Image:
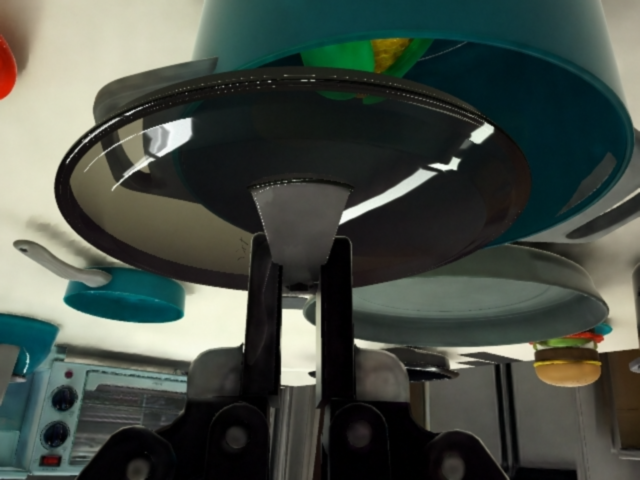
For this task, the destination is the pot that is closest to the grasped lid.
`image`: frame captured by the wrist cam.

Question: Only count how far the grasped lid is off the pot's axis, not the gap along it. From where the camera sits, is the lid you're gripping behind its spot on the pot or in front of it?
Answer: In front

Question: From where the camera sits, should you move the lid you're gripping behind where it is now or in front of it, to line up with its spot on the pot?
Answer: Behind

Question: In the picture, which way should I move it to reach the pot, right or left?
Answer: right

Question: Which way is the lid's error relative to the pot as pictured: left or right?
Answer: Left

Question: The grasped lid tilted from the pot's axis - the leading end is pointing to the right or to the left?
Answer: left

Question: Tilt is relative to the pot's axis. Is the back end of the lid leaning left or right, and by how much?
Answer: Right, 5°

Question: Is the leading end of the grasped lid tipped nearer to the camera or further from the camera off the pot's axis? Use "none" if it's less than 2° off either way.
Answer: none

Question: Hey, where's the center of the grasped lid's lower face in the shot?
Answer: (297, 208)

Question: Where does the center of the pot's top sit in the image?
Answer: (390, 187)

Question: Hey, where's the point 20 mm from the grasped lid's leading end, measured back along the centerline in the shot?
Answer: (299, 282)

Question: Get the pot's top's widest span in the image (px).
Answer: 465 px

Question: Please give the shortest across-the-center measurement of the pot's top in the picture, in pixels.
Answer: 224 px

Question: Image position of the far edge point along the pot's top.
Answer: (375, 258)

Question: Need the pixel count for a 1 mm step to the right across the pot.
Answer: 3.8

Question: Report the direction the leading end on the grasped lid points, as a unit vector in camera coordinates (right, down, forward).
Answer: [-0.04, -0.92, 0.39]

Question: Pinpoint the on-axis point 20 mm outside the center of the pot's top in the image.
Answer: (390, 258)

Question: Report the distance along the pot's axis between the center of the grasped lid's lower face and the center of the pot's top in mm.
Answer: 7.7 mm

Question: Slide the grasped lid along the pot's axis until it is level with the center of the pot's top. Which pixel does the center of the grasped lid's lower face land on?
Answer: (299, 181)

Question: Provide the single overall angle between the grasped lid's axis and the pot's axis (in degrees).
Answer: 5°
